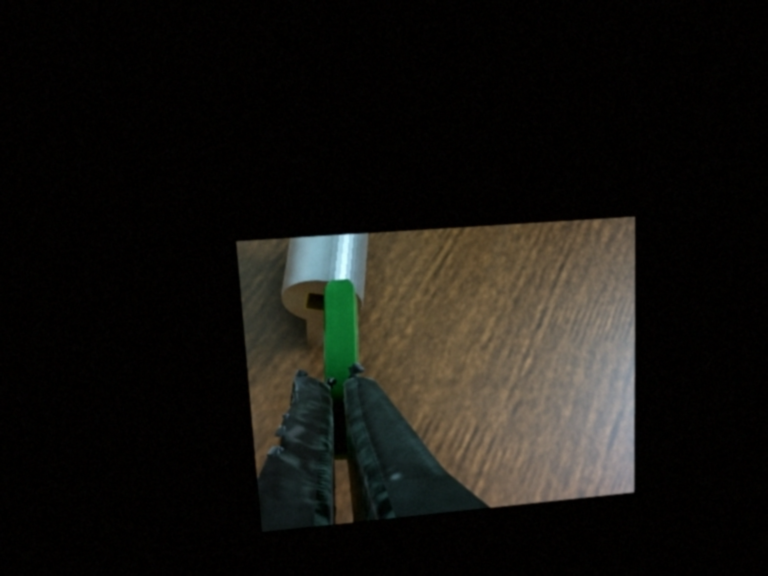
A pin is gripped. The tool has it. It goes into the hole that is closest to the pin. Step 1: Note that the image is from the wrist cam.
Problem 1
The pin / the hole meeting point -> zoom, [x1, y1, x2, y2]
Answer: [170, 140, 460, 430]
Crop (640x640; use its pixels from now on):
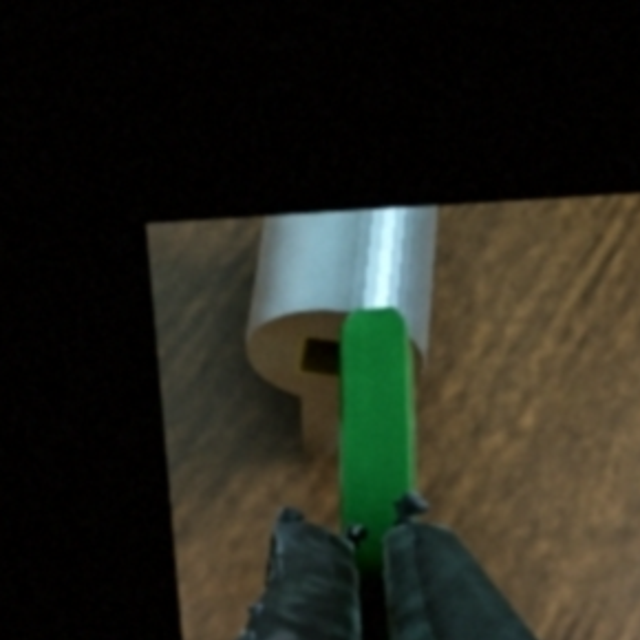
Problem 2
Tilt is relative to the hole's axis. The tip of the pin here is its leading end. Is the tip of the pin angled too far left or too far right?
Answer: Too far left
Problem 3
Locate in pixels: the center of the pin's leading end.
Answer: (376, 317)
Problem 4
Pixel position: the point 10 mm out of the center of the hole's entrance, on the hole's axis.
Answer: (325, 446)
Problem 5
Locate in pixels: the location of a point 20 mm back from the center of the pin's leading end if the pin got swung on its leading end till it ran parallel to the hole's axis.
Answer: (357, 513)
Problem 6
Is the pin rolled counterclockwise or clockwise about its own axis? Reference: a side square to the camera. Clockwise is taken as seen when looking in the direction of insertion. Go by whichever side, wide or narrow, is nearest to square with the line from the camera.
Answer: counterclockwise
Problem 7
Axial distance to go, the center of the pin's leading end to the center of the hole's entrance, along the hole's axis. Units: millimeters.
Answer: 3.3 mm
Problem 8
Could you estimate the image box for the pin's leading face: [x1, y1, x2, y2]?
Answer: [344, 299, 407, 334]
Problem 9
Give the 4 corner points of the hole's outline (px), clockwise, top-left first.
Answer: (304, 336), (372, 345), (365, 379), (299, 371)
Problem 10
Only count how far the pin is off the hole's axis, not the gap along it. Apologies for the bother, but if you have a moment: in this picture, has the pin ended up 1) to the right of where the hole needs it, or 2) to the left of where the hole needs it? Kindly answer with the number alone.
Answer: 1
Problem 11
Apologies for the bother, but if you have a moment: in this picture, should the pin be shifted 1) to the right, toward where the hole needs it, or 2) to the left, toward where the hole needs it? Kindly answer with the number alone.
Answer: 2
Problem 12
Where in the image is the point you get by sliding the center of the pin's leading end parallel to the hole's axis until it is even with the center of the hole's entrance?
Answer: (379, 287)
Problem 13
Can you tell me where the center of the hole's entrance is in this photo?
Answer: (335, 358)
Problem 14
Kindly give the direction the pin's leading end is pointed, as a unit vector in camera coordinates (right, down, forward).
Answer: [-0.05, -0.84, 0.53]
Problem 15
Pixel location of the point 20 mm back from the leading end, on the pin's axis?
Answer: (380, 514)
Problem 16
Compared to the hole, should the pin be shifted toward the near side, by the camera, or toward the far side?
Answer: Toward the far side, 13.6 mm.
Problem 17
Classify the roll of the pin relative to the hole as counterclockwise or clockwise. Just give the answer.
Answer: counterclockwise
